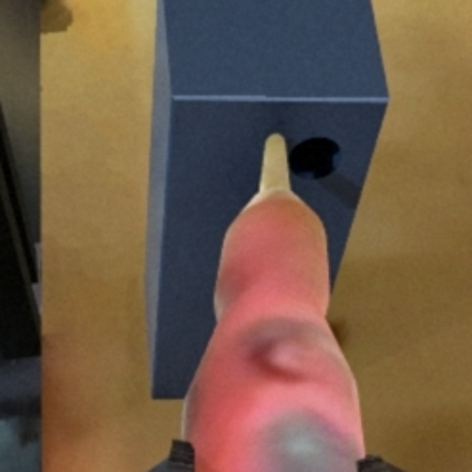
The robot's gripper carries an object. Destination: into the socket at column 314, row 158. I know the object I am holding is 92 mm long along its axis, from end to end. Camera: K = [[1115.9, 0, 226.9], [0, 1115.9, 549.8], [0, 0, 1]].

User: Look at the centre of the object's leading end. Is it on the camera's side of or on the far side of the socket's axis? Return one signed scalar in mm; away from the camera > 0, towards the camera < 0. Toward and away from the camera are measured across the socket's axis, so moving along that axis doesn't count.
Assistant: -7

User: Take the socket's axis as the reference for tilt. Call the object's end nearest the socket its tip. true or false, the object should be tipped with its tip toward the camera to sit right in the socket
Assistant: true

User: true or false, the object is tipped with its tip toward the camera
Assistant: false

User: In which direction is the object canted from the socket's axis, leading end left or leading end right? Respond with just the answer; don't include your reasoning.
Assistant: right

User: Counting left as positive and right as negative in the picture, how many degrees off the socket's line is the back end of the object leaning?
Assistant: 3°

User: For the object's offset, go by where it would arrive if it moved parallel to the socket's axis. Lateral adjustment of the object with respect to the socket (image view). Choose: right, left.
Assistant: Right

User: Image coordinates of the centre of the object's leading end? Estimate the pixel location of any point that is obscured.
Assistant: (275, 144)

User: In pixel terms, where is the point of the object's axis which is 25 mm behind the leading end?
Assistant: (277, 243)

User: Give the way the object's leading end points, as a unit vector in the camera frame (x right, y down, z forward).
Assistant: [0.01, -0.79, 0.62]

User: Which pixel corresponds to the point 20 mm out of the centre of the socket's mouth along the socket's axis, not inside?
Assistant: (329, 259)

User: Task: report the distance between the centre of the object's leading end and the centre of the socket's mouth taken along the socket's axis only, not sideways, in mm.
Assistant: 2

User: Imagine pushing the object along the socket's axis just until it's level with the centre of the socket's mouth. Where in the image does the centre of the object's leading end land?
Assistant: (274, 136)

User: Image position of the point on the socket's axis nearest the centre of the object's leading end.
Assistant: (316, 166)
